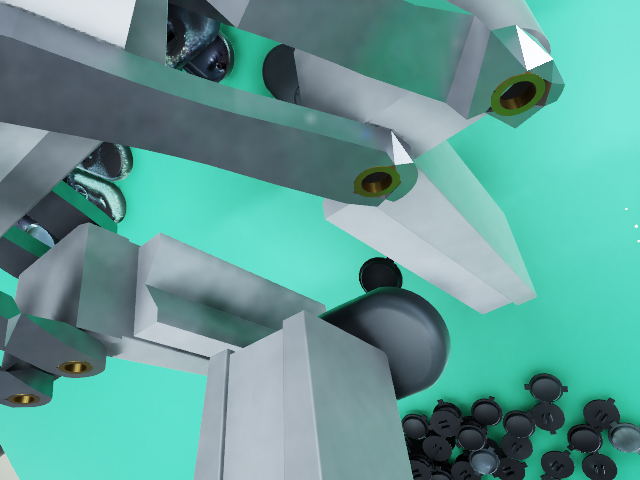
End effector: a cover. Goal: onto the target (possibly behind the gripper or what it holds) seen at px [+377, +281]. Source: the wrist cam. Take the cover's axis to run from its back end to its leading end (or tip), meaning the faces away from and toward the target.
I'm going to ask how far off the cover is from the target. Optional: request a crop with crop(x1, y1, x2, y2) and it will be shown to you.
crop(170, 140, 510, 480)
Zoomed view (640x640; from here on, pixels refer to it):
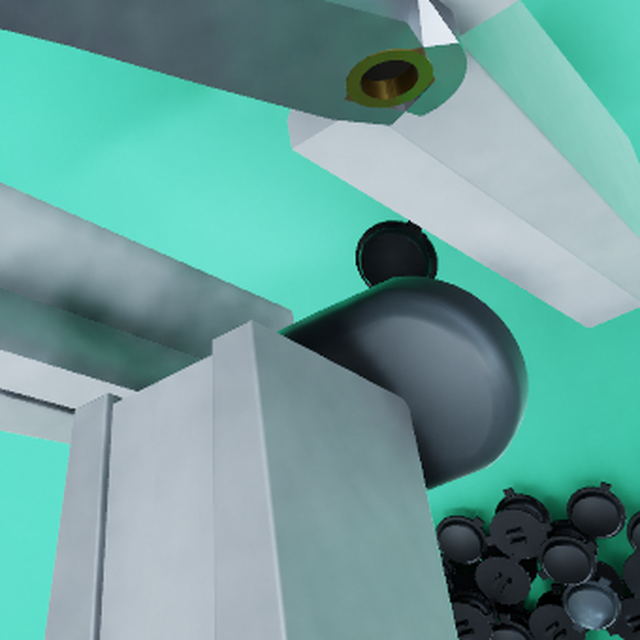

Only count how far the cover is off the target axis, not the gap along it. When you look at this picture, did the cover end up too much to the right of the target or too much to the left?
right

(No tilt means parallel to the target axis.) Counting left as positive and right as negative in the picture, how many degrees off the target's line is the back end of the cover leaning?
2°

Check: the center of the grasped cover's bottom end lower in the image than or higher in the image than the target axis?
lower

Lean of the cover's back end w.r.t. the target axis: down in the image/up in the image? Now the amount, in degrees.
0 degrees

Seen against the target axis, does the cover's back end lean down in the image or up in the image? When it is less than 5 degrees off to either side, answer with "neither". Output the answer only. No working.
neither

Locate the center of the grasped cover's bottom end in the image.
(330, 413)

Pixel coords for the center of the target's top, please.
(391, 266)

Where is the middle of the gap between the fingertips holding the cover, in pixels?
(244, 433)

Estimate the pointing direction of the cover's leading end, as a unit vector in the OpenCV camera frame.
[0.42, -0.27, 0.87]

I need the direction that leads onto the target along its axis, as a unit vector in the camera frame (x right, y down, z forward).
[0.39, -0.28, 0.88]

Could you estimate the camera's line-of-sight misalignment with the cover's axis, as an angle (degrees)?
36 degrees

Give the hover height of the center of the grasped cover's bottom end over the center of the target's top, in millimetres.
32.1 mm

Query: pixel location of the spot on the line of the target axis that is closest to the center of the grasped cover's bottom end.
(302, 369)
